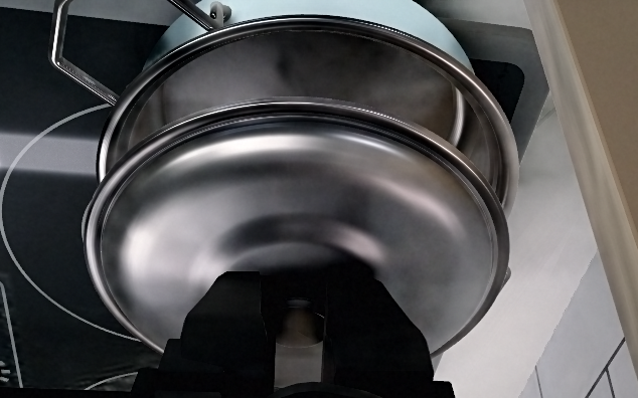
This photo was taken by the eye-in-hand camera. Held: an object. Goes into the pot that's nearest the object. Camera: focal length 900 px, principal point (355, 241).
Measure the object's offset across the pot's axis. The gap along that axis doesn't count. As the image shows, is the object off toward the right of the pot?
No
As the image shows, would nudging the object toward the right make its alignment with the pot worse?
No
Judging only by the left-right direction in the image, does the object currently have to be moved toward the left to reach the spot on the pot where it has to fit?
No
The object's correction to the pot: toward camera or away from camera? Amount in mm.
Away from camera, 4 mm.
